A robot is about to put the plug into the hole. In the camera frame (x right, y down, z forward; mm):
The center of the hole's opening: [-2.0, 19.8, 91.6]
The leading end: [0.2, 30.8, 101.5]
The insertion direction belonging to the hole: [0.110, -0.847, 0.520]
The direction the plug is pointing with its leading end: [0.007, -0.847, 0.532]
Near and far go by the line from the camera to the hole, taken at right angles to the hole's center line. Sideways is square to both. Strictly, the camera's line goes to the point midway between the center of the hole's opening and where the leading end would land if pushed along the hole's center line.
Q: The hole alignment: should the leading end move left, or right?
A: left
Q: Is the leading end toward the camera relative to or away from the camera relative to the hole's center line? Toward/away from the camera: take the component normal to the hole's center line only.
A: away
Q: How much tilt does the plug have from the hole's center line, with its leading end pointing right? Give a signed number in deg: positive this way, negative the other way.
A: -5.9
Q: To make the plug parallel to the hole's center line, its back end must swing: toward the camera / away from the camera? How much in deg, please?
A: away, 0.8°
